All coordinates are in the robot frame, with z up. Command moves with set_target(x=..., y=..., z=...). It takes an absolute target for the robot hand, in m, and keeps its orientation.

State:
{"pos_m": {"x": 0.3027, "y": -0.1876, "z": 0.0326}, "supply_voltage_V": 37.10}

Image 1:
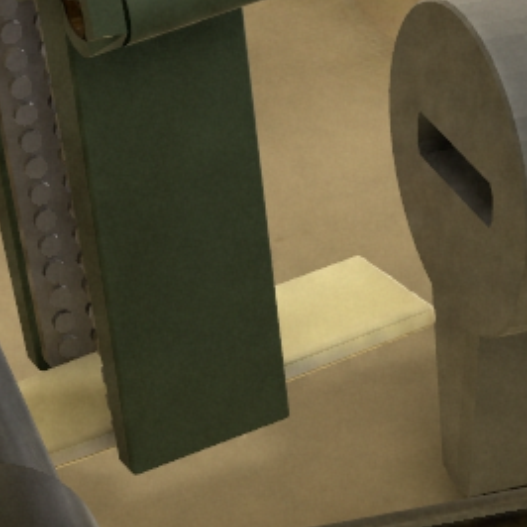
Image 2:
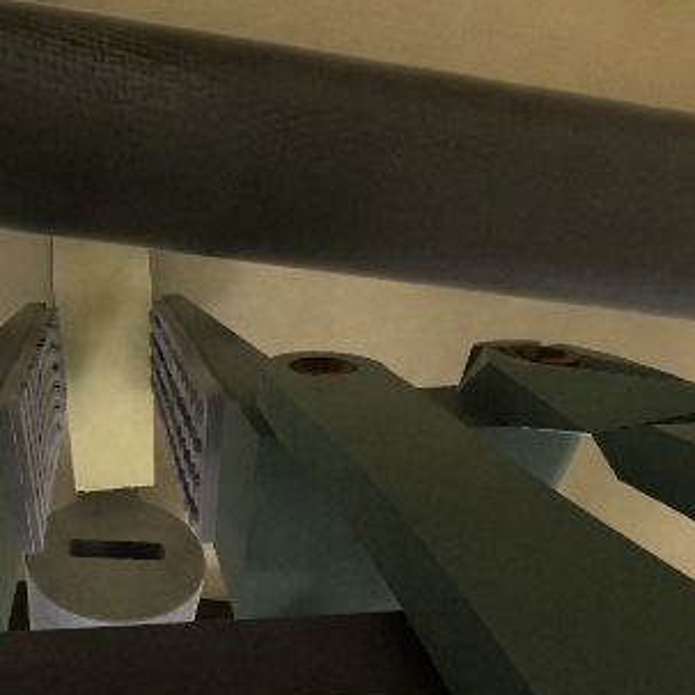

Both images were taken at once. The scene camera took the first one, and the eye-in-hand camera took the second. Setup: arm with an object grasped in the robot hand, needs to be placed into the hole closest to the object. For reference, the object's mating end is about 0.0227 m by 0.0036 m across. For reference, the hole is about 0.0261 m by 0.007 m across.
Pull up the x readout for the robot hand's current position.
0.3027 m
